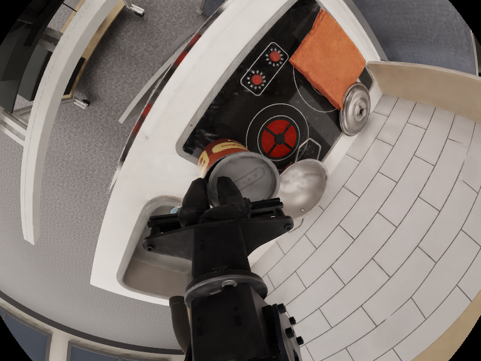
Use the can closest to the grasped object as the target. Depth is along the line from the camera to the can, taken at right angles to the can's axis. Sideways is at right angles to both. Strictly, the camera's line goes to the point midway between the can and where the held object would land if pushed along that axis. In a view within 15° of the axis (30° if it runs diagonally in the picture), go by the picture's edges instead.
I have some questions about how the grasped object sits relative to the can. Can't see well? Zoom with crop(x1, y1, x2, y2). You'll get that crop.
crop(190, 110, 330, 250)
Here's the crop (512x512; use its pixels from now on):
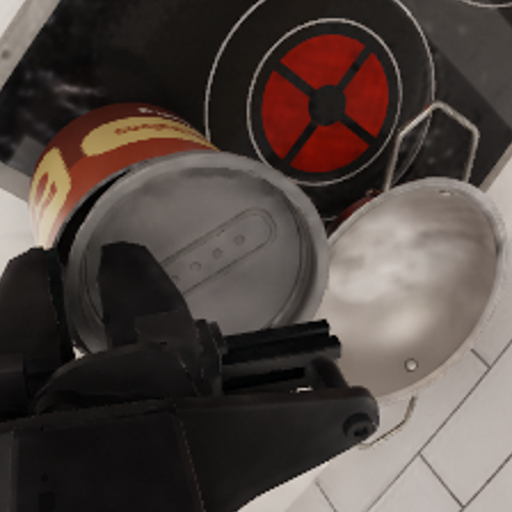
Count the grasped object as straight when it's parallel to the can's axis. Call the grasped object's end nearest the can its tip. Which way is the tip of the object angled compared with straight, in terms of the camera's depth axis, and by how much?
Away from the camera, 4°
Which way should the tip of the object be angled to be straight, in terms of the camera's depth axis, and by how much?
Toward the camera, 4°
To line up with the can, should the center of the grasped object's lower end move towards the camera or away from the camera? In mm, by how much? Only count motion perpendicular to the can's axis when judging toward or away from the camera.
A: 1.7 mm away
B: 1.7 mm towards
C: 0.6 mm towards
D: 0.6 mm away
A
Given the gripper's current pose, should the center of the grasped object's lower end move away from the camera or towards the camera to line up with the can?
away
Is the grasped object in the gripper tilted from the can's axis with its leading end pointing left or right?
right
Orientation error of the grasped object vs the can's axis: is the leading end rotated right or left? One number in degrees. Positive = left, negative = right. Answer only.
-6
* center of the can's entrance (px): (169, 273)
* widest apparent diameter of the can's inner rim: 236 px
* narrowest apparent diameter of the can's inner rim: 200 px
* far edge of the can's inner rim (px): (219, 350)
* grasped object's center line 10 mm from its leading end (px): (202, 283)
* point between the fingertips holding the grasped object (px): (84, 284)
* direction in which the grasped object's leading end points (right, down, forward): [-0.17, -0.46, 0.87]
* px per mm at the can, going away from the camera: 3.2
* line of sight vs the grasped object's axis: 30 degrees
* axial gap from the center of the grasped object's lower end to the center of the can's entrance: 5.4 mm
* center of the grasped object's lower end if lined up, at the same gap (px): (175, 282)
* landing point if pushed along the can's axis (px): (188, 254)
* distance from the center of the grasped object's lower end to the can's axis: 7.0 mm
